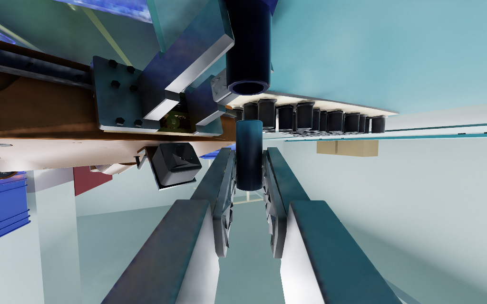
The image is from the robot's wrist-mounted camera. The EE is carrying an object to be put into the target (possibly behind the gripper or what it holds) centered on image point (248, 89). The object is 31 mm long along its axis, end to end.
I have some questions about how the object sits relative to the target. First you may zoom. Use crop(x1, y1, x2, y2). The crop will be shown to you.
crop(190, 50, 350, 210)
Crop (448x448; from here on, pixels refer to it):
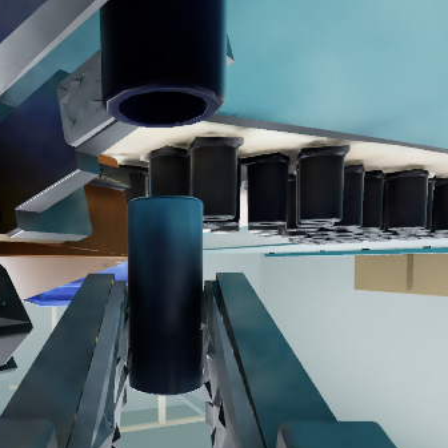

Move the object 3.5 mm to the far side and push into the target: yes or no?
No. That move goes the wrong way. Move the object 3.5 mm to the near side. Then guide it straight in.
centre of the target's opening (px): [162, 109]
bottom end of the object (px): [165, 201]
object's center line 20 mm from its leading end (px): [165, 321]
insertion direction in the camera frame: [0.00, -1.00, -0.06]
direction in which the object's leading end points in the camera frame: [0.00, -1.00, -0.04]
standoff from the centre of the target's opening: 13.7 mm
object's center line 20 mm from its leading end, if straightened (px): [165, 320]
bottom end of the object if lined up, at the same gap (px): [162, 198]
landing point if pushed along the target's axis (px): [164, 117]
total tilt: 1 degree
